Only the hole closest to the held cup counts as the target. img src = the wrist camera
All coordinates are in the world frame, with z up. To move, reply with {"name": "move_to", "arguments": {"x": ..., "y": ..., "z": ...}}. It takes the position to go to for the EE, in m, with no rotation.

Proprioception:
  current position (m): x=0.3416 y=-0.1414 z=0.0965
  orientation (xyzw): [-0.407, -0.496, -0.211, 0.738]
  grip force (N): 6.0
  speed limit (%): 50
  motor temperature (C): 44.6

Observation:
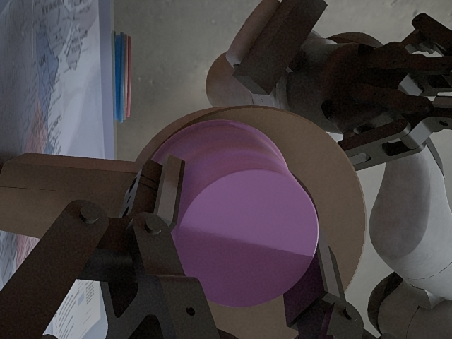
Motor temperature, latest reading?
44.6 C
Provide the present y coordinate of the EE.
-0.1414
